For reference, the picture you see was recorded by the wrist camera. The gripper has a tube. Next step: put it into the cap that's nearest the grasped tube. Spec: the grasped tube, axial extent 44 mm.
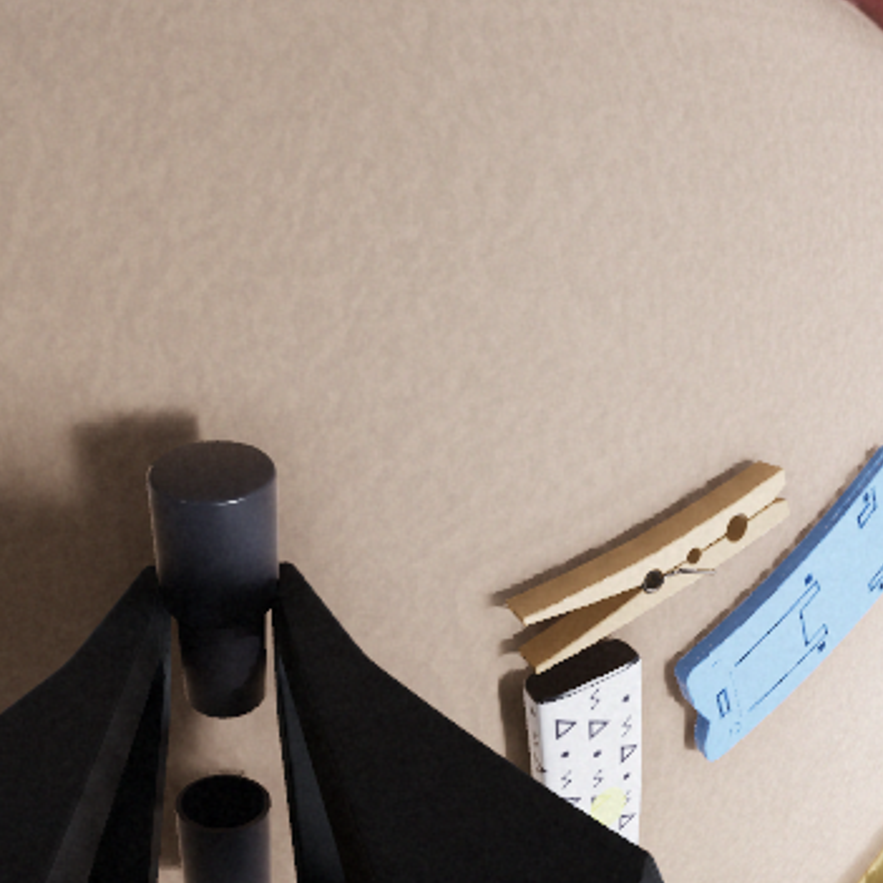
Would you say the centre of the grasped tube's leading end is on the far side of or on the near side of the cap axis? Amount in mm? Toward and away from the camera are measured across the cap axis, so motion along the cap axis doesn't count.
1.2 mm to the near side

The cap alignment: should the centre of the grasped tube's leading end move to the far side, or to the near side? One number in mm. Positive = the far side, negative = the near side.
1.2
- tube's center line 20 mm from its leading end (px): (220, 601)
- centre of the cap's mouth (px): (222, 801)

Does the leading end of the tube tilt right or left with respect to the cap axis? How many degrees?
1° right
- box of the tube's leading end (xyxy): [184, 661, 266, 718]
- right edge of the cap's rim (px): (265, 799)
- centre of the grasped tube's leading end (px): (225, 689)

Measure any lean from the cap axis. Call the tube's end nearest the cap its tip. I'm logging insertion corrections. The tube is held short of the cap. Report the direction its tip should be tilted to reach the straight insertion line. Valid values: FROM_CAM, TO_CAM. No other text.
TO_CAM
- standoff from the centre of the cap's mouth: 27.5 mm
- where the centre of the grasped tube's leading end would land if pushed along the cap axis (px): (231, 805)
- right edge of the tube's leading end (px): (266, 686)
